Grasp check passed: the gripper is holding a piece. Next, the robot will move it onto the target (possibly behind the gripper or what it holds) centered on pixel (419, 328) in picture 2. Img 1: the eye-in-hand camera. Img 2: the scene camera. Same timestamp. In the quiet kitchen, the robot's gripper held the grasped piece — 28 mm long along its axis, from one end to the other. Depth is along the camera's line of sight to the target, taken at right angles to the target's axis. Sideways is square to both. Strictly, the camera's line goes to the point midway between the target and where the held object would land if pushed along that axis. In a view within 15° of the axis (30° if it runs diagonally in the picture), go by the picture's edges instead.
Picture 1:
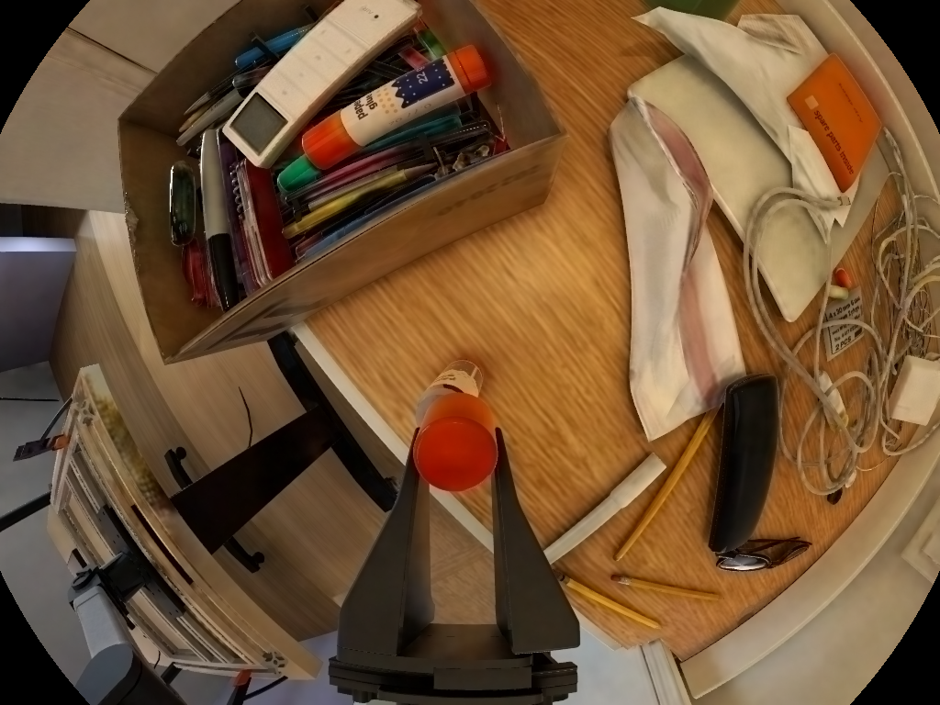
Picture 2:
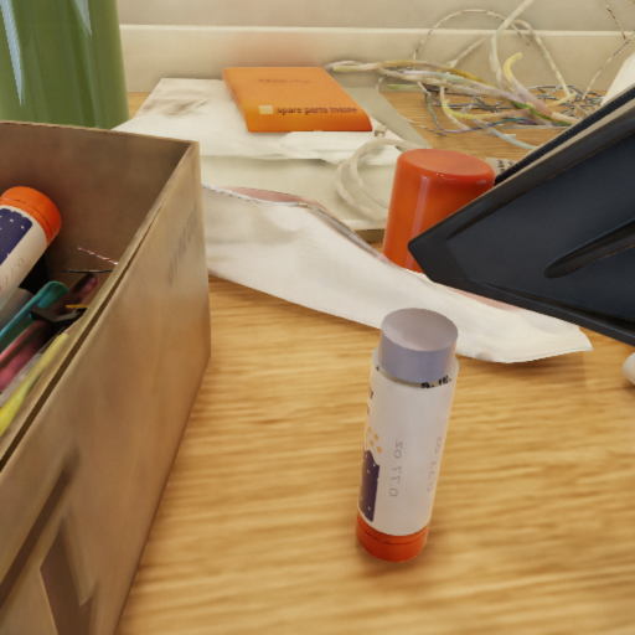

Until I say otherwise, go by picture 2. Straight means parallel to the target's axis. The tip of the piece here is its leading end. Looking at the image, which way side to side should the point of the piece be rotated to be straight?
Right
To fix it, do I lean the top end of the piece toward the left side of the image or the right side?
Left side
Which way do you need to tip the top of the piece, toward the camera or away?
toward
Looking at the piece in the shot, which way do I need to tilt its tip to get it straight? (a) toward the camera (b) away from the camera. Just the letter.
b
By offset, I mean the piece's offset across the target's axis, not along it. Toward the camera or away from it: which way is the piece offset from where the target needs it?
Away
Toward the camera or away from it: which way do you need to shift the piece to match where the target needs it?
Toward
